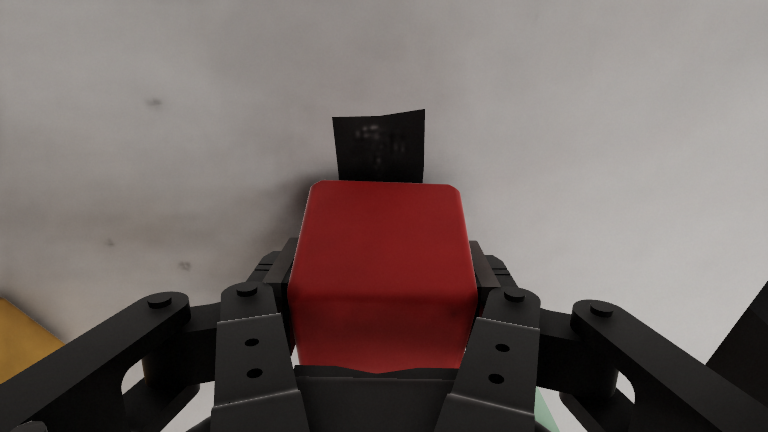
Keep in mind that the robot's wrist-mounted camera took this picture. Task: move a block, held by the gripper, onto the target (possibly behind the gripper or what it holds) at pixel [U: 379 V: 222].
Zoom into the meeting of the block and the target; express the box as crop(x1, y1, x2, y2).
crop(210, 30, 600, 420)
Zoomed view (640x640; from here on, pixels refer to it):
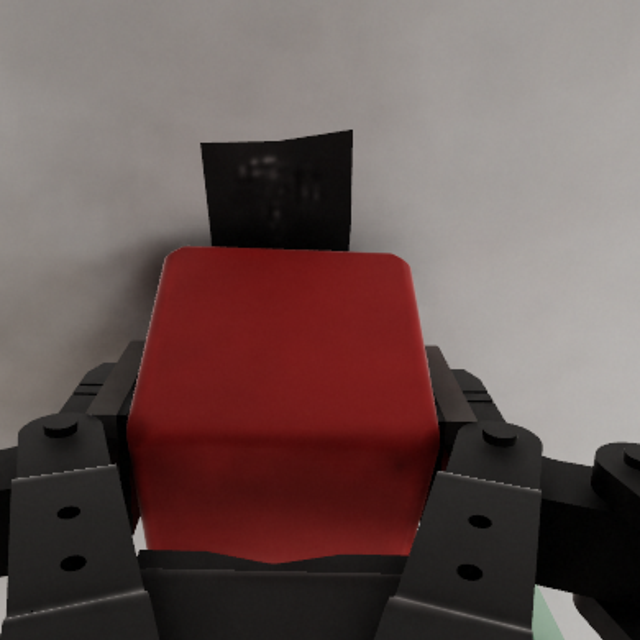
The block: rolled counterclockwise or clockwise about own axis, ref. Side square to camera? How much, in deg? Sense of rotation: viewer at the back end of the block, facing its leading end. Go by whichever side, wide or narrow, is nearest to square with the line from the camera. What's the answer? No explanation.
1° clockwise
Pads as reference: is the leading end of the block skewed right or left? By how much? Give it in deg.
0°
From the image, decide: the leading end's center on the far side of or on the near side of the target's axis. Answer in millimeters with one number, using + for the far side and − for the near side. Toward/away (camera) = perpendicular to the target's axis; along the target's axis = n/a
-0.5
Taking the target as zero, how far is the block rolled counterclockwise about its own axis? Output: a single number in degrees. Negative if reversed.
0
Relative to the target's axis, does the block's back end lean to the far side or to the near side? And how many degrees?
3° to the far side
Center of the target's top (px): (278, 315)
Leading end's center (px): (285, 331)
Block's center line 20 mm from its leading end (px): (283, 401)
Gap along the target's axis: 6.7 mm
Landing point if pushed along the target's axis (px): (279, 313)
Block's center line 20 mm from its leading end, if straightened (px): (302, 394)
